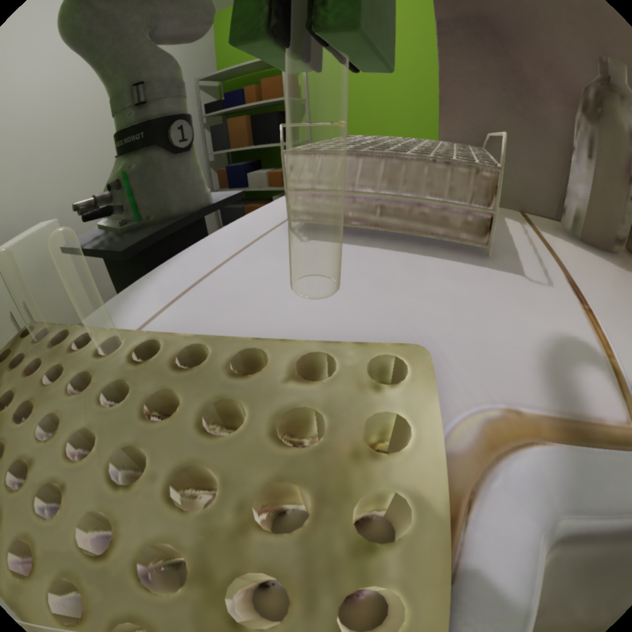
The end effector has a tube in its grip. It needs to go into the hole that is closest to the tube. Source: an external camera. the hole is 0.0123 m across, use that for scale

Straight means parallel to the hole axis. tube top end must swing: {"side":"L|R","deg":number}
{"side":"L","deg":4}
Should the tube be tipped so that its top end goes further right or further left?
left
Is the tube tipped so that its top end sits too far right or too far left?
right
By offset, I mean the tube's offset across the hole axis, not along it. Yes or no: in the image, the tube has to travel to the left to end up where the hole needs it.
Yes
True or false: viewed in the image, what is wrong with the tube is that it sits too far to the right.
True
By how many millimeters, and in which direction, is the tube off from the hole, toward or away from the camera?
3 mm toward the camera
